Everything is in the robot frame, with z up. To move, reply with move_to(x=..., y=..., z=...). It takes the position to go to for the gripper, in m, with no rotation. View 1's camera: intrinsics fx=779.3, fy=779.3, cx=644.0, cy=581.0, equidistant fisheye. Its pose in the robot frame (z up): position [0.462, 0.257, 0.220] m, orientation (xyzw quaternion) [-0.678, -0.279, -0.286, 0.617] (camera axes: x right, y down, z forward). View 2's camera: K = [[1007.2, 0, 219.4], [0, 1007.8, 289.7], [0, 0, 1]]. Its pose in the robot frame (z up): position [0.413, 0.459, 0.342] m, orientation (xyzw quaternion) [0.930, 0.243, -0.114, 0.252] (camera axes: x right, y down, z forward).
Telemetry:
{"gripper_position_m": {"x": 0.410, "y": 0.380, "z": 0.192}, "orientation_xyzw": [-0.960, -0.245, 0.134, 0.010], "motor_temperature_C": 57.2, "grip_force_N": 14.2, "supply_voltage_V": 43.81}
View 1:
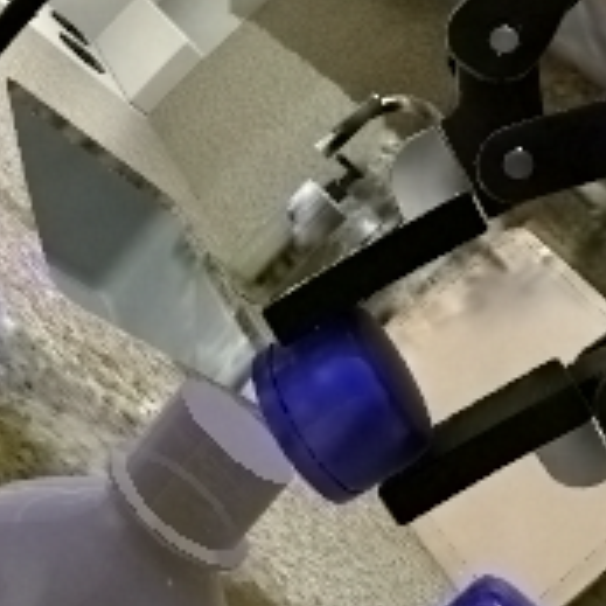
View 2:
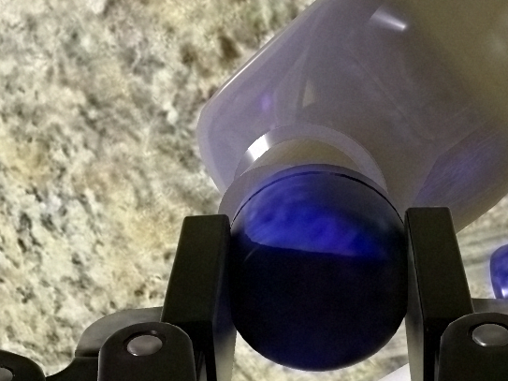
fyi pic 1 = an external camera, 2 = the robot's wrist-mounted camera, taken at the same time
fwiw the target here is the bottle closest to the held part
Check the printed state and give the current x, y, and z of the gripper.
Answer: {"x": 0.410, "y": 0.380, "z": 0.192}
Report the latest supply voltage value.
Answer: 43.81 V
